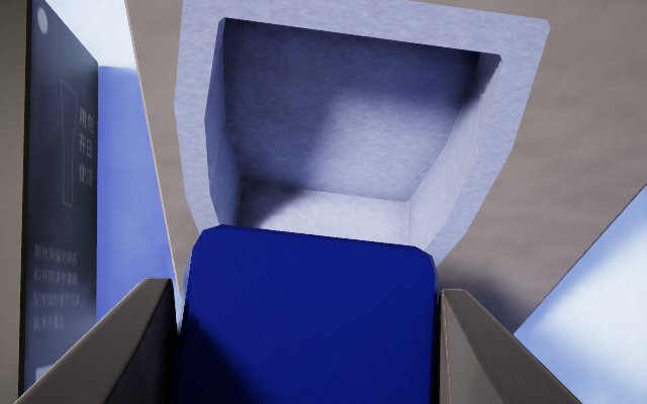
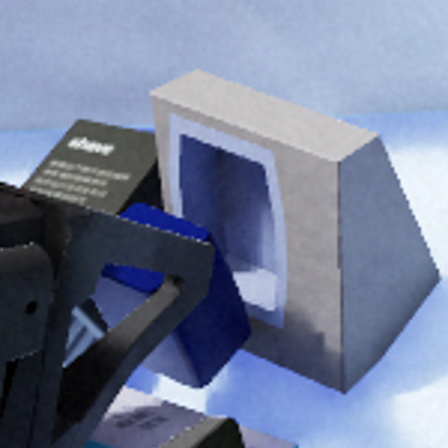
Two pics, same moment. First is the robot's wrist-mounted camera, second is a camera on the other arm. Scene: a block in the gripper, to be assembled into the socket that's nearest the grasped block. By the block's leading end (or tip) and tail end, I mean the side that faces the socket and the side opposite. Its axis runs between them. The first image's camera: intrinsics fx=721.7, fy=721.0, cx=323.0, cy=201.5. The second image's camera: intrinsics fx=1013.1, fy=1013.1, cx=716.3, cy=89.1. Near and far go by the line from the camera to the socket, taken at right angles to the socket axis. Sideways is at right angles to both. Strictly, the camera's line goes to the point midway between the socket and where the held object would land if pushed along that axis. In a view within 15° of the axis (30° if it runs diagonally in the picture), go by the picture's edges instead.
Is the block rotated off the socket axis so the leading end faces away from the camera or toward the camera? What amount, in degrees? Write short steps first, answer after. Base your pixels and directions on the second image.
If it were straight, the block would be seen about 58° from end-on
It's seen about 69° from end-on
Its tail end leans 69 - 58 = 11° away from the camera, so its leading end points toward the camera
Final answer: toward, 11°
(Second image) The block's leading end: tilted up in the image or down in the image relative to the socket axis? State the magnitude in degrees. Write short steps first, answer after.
Leading end at x=199, y=268
10 mm back along its center line: x=174, y=293
If it were straight, that would be at x=171, y=286
The difference has a component of 7.5 px down in the image
At about 3.5 px/mm, that's 7.5 / 3.5 = 2.1 mm
Its tail end leans asin(2.1 / 10) = 12° that way, so its leading end points up in the image
Final answer: up, 12°
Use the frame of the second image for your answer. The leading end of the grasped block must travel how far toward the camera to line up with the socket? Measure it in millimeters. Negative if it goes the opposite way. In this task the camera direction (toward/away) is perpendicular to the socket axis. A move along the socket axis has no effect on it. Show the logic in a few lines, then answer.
The second image: leading end at x=199, y=268, socket at x=228, y=225
The first image: leading end at x=302, y=270, socket at x=334, y=175
Let g be the gap along the axis, d the offset away from the second image's camera, and s the offset downward in the second image
s ≈ 5.8 mm
In the second image it looks 13.2 mm out along the axis: 0.82 g + 0.57 d - 0.01 s = 13.2
In the first image it looks -3.3 mm across the axis (right is positive): -0.74 d + 0.67 s = -3.3
Solving: g = 9.4 mm, d = 9.7 mm
Final answer: 9.7
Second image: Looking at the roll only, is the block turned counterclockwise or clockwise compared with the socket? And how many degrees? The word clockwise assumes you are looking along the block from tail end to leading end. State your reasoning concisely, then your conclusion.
Across its leading end, its midline runs from x=158, y=251 to x=240, y=285
Matched to the socket, that would run from x=158, y=252 to x=240, y=284
So it's rolled about 2° clockwise
Final answer: clockwise, 2°
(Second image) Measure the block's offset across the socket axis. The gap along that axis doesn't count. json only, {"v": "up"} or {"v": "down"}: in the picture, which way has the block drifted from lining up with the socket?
{"v": "down"}
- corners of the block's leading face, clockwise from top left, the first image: x=183, y=218, x=453, y=249, x=374, y=301, x=205, y=283
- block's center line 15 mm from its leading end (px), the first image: x=291, y=378
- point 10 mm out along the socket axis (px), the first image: x=328, y=239
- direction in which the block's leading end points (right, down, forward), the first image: [0.09, -0.96, 0.26]
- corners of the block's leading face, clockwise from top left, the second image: x=132, y=197, x=219, y=232, x=260, y=332, x=181, y=299
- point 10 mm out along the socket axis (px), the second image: x=201, y=242
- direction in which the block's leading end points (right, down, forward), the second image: [0.36, -0.62, 0.70]
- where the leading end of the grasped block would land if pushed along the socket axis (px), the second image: x=223, y=251
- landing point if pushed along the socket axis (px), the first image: x=308, y=213
